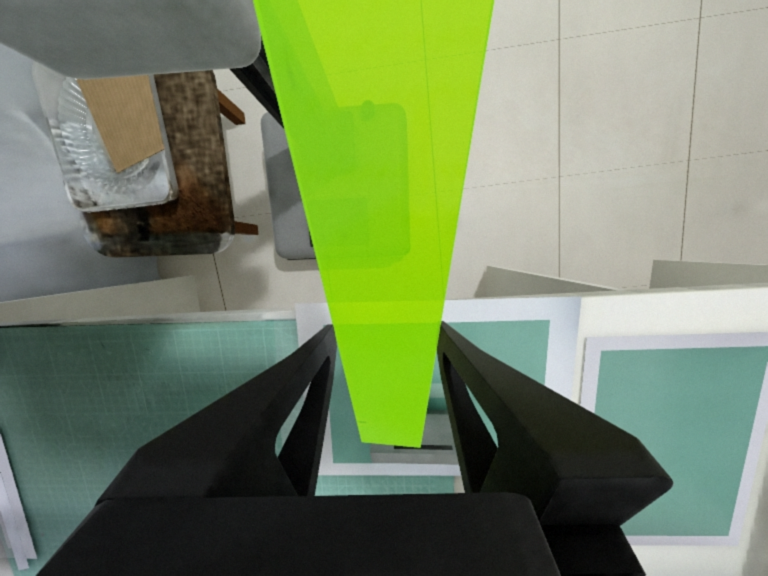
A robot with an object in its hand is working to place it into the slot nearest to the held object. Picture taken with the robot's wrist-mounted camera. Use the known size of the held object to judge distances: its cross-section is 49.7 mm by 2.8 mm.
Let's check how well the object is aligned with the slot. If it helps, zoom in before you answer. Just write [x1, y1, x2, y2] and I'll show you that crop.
[290, 300, 520, 530]
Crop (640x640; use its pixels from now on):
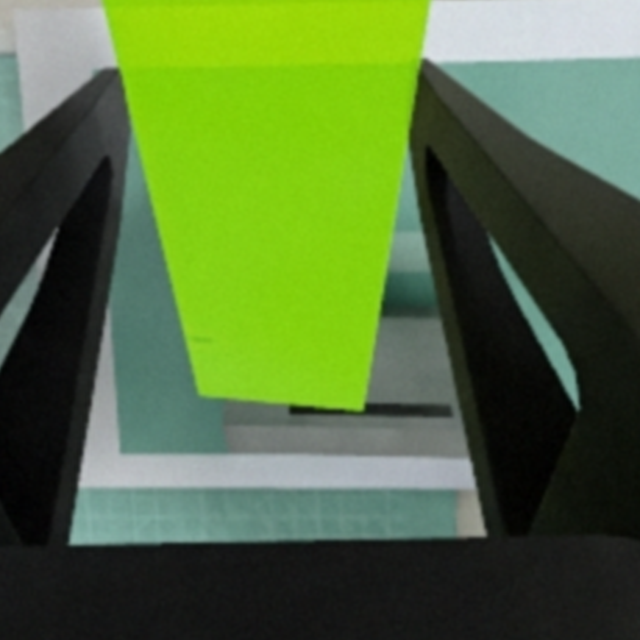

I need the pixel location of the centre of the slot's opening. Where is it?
[369, 409]

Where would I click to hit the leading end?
[280, 398]

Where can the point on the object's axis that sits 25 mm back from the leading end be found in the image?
[278, 365]

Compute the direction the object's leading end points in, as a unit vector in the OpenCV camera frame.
[0.03, 0.77, 0.63]

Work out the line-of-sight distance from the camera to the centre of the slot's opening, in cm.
25.3 cm

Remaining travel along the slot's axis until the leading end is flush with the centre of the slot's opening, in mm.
8.5 mm

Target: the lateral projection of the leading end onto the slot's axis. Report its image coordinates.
[371, 399]

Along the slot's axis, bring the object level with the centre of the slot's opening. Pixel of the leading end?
[280, 408]

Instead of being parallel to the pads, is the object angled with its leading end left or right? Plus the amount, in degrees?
0 deg

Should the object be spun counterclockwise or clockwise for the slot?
Counterclockwise

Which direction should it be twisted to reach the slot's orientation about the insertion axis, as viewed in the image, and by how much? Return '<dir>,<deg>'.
counterclockwise,4

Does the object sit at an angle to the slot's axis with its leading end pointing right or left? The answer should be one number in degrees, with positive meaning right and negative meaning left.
0

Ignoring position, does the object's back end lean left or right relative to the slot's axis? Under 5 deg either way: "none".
none

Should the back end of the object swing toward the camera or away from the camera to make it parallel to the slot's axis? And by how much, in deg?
1 deg toward
